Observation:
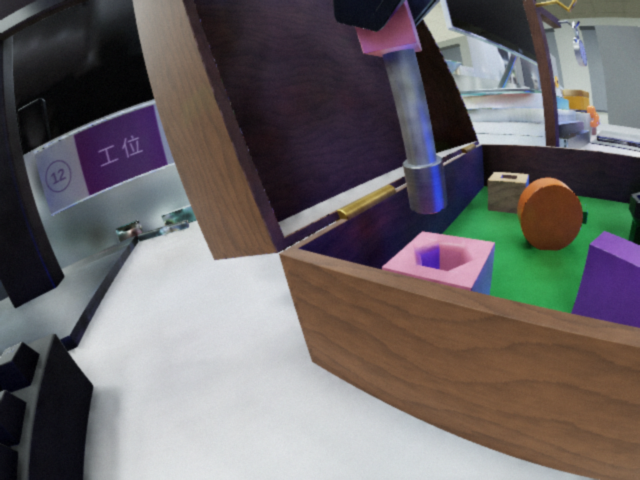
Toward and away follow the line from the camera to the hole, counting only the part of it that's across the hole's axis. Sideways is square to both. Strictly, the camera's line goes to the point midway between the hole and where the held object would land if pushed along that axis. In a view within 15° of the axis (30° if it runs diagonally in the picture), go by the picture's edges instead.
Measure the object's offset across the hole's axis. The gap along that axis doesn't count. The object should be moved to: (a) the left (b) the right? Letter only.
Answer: b
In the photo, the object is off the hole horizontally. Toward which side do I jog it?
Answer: The right side
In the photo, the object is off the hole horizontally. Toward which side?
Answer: The left side
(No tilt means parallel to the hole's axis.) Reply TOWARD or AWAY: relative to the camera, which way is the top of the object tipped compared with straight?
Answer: TOWARD
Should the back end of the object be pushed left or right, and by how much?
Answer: Right, 3°
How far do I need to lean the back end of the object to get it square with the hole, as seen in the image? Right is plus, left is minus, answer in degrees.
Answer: 3°
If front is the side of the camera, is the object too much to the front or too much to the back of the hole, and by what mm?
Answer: Too much to the back, 8 mm.
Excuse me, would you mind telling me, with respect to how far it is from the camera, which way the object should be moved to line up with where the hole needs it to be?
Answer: Nearer the camera
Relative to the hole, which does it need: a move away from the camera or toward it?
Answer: toward
